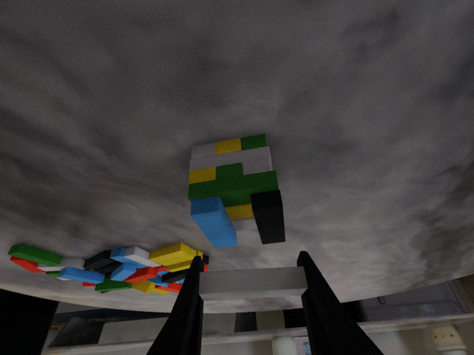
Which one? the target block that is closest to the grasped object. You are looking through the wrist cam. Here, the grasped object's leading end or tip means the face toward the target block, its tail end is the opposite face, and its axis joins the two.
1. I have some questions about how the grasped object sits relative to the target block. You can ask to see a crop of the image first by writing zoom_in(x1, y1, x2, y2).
zoom_in(150, 170, 300, 320)
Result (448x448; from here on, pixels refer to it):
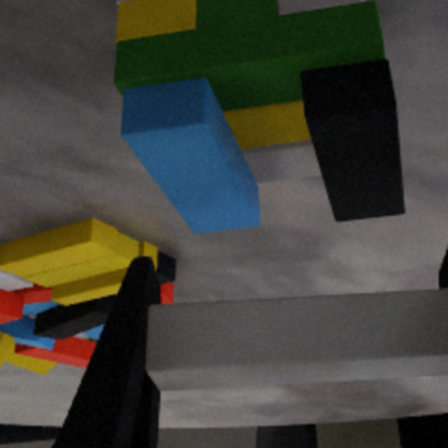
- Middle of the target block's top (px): (273, 127)
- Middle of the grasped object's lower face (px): (302, 309)
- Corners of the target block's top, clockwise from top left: (223, 113), (309, 101), (319, 140), (240, 150)
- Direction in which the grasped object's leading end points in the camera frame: [-0.05, -0.80, 0.60]
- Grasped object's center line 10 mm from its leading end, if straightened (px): (307, 372)
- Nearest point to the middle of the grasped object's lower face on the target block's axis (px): (285, 317)
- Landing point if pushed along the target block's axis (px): (287, 115)
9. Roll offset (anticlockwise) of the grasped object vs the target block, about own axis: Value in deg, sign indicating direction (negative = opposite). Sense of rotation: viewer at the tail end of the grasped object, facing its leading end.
-9
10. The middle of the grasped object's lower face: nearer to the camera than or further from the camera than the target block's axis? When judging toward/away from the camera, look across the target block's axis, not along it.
Nearer
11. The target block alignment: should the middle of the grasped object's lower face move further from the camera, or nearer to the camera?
Further
